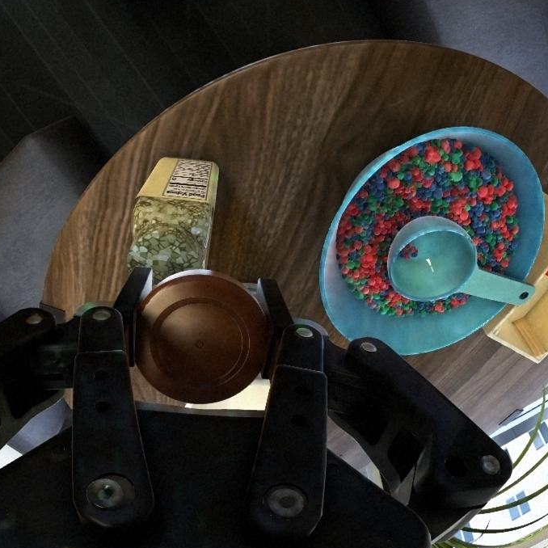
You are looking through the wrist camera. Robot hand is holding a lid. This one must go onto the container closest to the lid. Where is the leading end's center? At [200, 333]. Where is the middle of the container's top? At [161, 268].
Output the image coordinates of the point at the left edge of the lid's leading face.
[137, 319]

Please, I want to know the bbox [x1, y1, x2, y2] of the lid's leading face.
[137, 269, 265, 390]

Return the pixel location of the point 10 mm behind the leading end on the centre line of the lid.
[199, 343]

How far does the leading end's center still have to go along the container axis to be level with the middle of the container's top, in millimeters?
45.4 mm

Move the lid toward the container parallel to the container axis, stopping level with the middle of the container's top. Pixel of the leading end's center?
[208, 260]

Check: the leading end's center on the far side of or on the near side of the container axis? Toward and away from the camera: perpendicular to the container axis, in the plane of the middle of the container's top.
near side

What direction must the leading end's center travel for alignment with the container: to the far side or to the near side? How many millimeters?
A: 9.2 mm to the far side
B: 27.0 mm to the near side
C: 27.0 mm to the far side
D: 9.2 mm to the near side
A

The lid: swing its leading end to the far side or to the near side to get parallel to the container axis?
near side

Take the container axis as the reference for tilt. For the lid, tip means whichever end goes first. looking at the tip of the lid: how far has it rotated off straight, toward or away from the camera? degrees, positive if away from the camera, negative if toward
+26°
